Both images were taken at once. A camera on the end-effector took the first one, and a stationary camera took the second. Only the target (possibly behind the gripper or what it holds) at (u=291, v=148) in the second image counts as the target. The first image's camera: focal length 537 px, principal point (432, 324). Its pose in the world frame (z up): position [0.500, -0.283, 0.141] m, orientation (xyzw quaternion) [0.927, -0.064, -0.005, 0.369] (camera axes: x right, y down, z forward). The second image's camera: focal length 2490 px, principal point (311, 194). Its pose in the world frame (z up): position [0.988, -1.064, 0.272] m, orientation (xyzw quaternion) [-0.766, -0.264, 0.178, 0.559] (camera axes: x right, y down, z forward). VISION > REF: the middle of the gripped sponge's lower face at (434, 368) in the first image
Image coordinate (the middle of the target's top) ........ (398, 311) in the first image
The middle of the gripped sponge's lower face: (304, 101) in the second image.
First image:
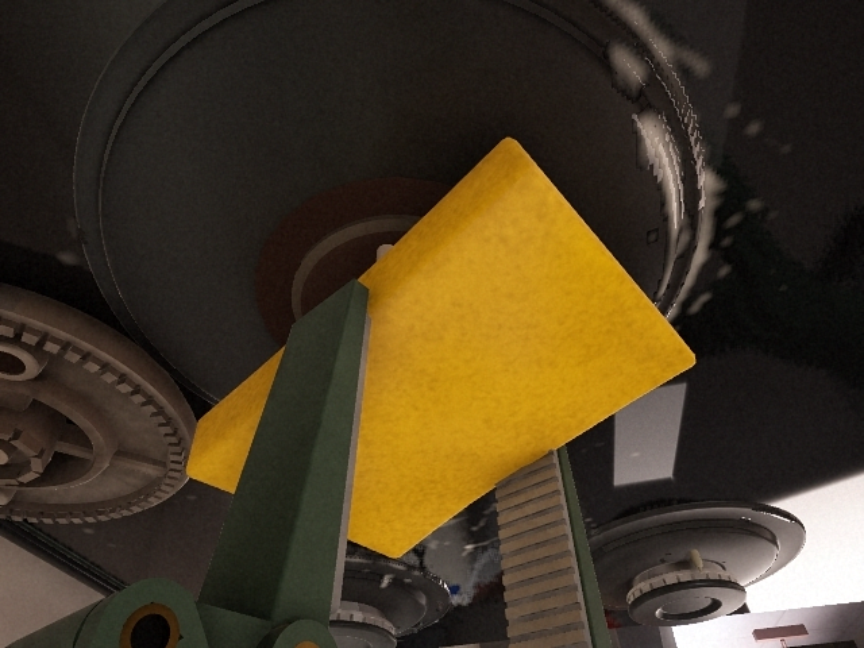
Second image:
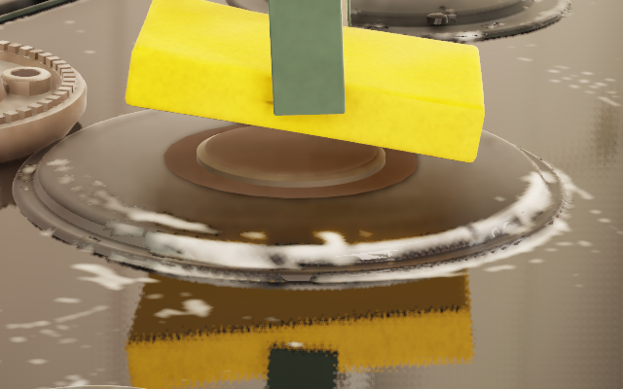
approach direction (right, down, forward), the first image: [-0.04, -0.69, 0.73]
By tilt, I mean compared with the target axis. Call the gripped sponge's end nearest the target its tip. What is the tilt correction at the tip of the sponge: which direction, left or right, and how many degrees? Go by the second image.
Right, 8°
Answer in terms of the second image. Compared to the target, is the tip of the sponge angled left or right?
Left.
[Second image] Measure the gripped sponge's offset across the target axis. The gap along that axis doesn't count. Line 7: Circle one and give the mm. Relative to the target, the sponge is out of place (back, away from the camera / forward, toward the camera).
Forward, toward the camera, 10.8 mm
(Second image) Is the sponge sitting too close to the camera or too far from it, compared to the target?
Too close
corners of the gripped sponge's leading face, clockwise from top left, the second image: (148, 43), (468, 97), (473, 165), (124, 106)
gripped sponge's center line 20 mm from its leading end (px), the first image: (445, 419)
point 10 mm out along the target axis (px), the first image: (397, 333)
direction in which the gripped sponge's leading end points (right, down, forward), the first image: [-0.15, -0.61, 0.78]
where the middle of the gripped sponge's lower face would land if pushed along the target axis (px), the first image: (431, 322)
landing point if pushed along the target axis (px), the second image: (303, 157)
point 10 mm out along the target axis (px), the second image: (291, 121)
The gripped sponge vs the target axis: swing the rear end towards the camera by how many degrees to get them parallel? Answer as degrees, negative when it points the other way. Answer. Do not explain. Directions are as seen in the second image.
-1
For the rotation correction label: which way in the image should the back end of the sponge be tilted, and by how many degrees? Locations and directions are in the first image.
Left, 6°
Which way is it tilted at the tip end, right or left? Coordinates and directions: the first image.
left
